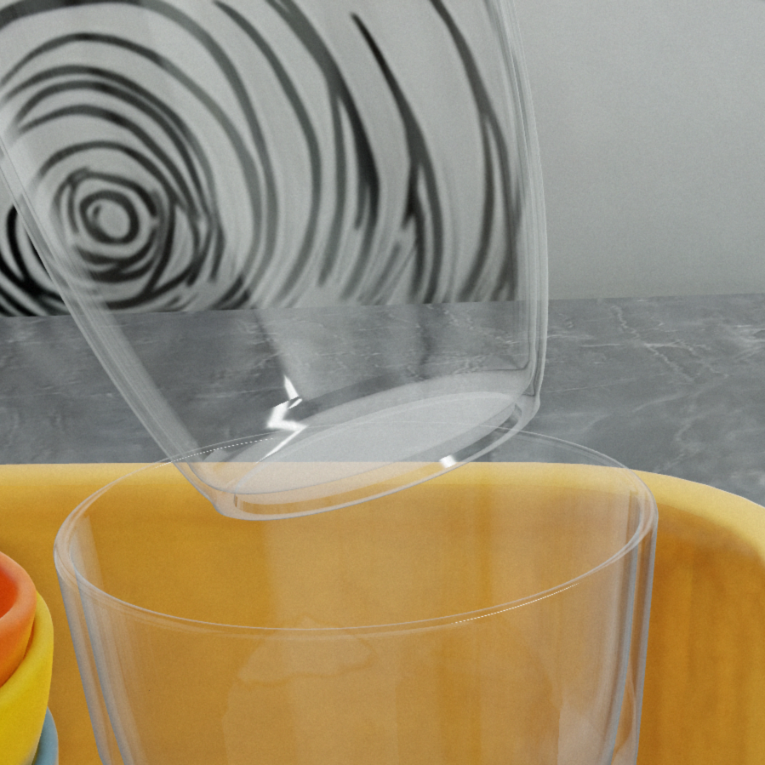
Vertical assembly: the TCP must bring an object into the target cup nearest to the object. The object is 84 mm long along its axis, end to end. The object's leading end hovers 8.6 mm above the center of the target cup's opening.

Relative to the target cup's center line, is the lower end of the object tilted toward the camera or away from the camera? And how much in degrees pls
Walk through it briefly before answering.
If it were straight, the object would be seen about 71° from end-on
It's seen about 76° from end-on
Its back end leans 76 - 71 = 5° away from the camera, so its lower end points toward the camera
Answer: toward, 5 degrees

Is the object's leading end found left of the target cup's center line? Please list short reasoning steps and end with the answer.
Lower end at [377, 454], target cup at [354, 514]
Gap along the axis ≈ 8.6 mm
Pushed straight in, it lands at [381, 513]
Its miss has a component of 26.2 px right
Scale that way ≈ 7.23 px/mm
Offset = 26.2 / 7.23 = 3.6 mm
Answer: no

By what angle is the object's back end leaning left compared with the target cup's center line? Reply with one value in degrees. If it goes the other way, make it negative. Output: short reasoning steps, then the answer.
Lower end at [377, 454]
50 mm back along its center line: [261, 102]
If it were straight, that would be at [353, 89]
The difference has a component of 93.0 px left
At about 7.68 px/mm, that's 93.0 / 7.68 = 12.1 mm
Its back end leans asin(12.1 / 50) = 14° that way, so its lower end points right
Answer: +14

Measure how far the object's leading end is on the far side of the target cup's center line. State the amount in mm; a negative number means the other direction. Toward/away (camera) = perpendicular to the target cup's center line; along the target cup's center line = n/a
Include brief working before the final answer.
Lower end at [377, 454], target cup at [354, 514]
Gap along the axis ≈ 8.6 mm
Pushed straight in, it lands at [381, 513]
Its miss has a component of 0.4 px toward the camera
Scale that way ≈ 2.51 px/mm
Offset = 0.4 / 2.51 = 0.2 mm
Answer: -0.2
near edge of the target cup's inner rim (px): [360, 627]
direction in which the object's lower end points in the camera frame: [0.30, 0.91, 0.27]
